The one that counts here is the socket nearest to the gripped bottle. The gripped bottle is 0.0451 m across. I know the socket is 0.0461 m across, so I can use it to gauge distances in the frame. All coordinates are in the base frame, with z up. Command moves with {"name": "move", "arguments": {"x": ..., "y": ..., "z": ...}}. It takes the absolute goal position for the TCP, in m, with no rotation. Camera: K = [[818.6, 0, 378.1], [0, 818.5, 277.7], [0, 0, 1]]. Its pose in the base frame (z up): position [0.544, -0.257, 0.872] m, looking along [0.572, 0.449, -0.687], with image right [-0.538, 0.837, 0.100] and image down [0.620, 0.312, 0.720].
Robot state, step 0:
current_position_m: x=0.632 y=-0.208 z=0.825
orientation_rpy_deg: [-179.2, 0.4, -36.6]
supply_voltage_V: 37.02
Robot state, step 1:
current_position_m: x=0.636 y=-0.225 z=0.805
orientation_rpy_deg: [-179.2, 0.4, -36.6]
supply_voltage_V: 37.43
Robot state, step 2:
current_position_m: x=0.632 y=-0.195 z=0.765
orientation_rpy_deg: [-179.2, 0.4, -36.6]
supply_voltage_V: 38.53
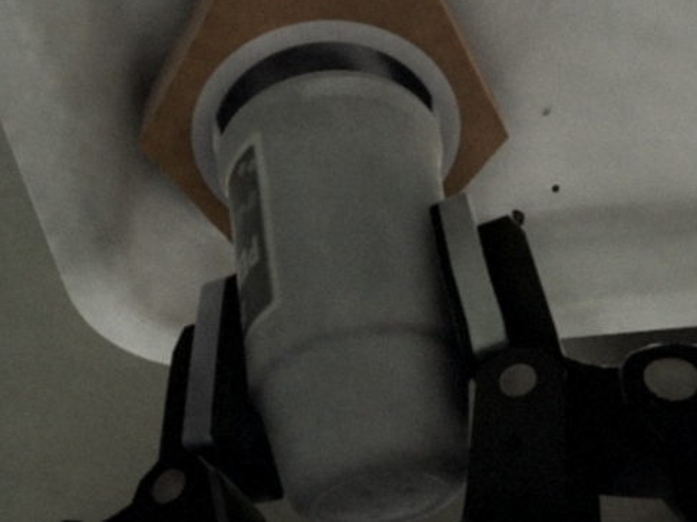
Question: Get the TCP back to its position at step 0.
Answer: {"name": "move", "arguments": {"x": 0.632, "y": -0.208, "z": 0.825}}
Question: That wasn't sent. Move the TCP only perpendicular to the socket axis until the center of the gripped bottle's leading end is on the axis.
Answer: {"name": "move", "arguments": {"x": 0.631, "y": -0.196, "z": 0.765}}
